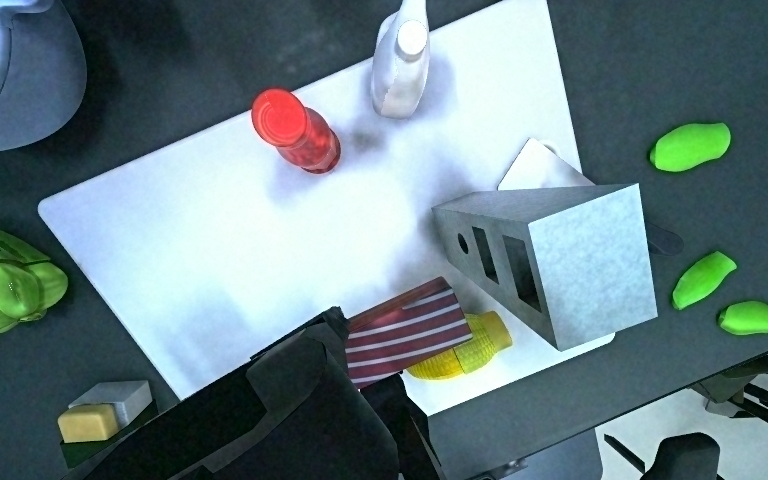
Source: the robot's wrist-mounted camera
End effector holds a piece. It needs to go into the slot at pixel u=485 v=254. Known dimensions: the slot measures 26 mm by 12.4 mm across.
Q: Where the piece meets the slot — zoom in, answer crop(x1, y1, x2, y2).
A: crop(270, 150, 570, 450)
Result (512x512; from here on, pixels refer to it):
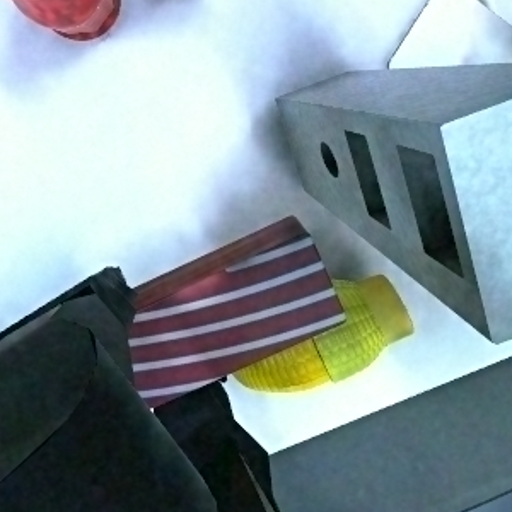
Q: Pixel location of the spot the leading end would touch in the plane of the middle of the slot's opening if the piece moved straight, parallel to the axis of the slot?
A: (405, 234)
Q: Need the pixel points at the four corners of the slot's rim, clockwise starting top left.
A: (343, 129), (365, 135), (392, 231), (368, 215)
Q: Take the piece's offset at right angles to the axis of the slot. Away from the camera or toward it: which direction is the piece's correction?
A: Away from the camera.
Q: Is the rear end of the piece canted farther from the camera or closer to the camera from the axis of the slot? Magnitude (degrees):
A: farther, 4°
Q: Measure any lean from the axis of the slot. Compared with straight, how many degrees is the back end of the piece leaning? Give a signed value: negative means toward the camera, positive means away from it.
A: +4°
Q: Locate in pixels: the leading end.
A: (321, 265)
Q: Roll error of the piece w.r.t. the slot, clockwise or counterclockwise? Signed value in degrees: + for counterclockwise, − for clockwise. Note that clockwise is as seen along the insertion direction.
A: -1
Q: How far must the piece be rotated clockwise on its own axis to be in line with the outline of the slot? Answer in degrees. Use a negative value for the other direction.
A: -1
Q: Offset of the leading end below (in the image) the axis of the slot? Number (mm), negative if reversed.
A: 15.8
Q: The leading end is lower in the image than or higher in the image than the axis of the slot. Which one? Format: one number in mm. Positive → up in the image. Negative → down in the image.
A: -15.8
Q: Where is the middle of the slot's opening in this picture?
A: (367, 178)
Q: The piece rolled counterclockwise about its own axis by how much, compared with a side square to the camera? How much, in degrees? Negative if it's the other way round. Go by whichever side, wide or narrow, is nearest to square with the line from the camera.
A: -33
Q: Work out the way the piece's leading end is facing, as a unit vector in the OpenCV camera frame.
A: [0.90, -0.43, -0.05]
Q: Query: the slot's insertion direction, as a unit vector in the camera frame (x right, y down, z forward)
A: [0.94, -0.34, 0.00]
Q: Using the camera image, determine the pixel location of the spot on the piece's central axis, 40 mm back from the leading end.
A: (168, 334)
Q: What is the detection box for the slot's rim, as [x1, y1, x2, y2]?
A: [343, 129, 392, 231]
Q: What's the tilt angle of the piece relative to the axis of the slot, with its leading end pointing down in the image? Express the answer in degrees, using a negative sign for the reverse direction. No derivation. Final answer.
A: -4
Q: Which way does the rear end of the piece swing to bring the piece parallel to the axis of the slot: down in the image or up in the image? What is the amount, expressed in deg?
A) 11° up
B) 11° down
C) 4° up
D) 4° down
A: C
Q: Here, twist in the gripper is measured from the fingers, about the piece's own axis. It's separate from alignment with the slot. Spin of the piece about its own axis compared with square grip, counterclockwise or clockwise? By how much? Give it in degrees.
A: 0°
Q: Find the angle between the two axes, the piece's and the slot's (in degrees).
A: 6°
